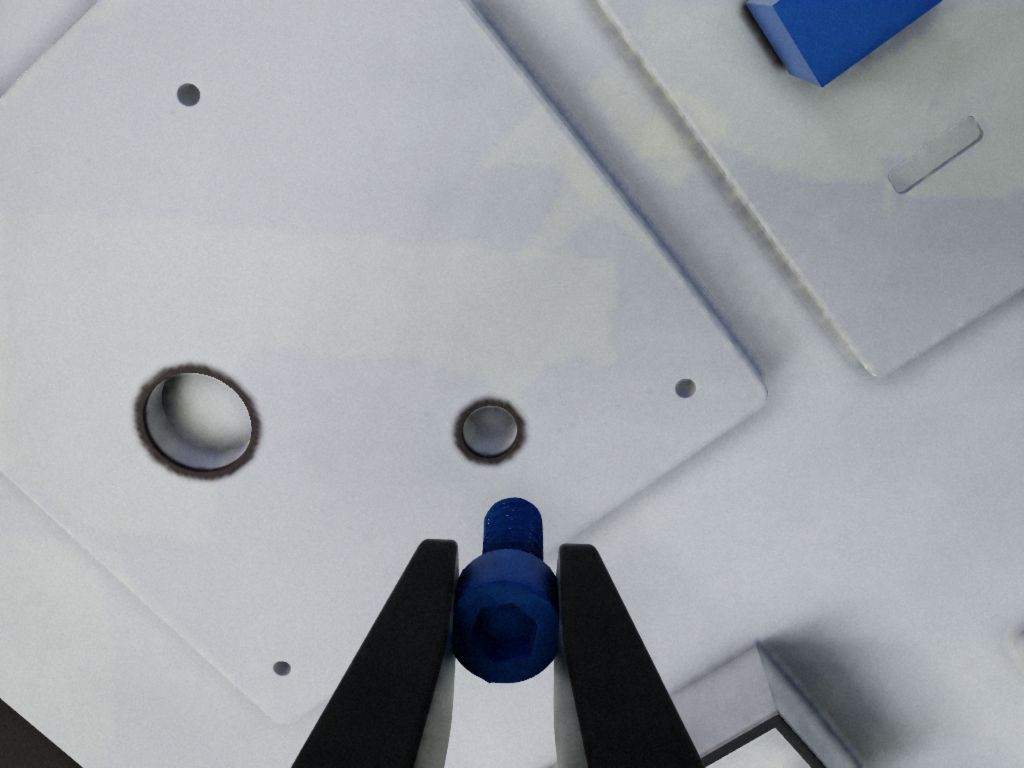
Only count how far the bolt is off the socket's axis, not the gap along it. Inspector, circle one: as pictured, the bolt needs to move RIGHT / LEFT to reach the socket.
Left
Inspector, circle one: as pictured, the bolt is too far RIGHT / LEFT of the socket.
Right
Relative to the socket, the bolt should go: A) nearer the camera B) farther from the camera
B
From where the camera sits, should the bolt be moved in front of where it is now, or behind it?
behind
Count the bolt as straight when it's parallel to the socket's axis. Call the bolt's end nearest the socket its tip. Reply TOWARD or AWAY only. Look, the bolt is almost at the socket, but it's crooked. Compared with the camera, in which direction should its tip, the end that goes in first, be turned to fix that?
TOWARD
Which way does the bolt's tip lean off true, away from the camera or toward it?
Away
